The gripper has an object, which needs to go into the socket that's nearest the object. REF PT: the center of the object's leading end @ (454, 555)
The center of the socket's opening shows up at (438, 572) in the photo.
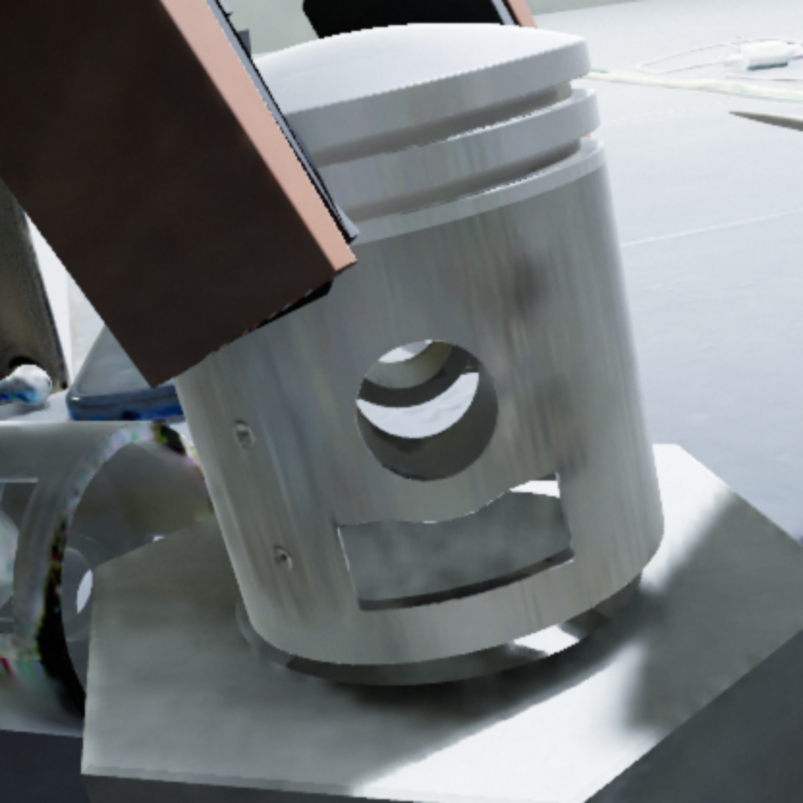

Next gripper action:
Tilt the object's top 5.3° right and 3.0° to the near side, pivoting on its lower end. Shift the object 3 mm left and 7 mm to the far side. Then slide it straight in.
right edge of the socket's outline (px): (638, 545)
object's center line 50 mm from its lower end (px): (364, 181)
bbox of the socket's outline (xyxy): [236, 489, 641, 684]
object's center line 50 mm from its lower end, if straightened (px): (403, 176)
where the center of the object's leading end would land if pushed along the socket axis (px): (459, 593)
